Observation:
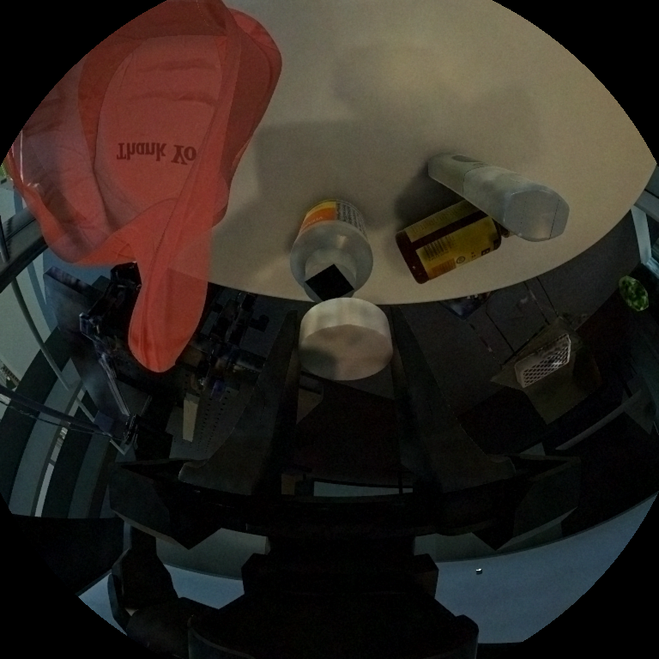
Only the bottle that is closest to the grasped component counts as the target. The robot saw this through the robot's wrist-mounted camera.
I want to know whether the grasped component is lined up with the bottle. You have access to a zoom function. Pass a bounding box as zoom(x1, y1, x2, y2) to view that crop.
zoom(260, 200, 470, 410)
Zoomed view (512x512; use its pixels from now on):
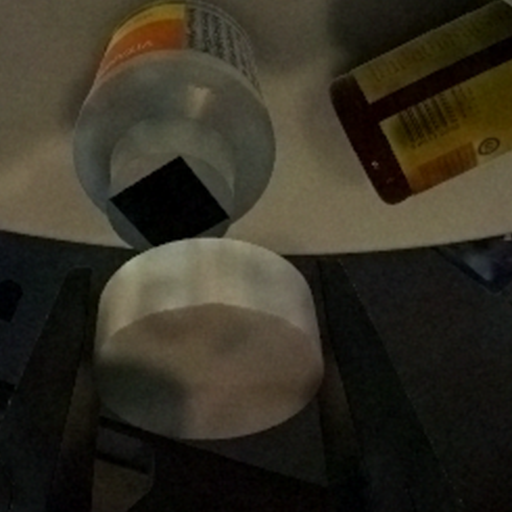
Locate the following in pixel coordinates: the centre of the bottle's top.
[169, 208]
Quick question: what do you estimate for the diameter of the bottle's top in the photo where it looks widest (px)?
129
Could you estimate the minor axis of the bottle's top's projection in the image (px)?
105
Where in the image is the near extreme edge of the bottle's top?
[170, 151]
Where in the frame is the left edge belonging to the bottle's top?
[105, 206]
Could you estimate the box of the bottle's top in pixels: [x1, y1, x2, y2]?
[105, 152, 233, 257]
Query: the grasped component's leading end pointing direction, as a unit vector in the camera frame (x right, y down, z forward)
[0.02, -0.75, 0.66]
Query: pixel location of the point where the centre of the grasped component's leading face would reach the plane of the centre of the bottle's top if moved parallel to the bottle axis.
[205, 192]
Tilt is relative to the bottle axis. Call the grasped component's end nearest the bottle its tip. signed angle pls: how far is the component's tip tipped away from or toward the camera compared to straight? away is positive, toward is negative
-5°
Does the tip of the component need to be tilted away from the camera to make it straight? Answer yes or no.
yes
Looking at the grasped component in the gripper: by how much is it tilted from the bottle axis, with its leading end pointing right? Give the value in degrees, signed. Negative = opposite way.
-1
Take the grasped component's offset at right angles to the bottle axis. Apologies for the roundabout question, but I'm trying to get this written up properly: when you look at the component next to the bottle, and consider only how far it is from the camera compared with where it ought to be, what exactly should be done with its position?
Move it farther from the camera
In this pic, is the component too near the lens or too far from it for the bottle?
Too near
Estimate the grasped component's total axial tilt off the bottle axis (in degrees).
5
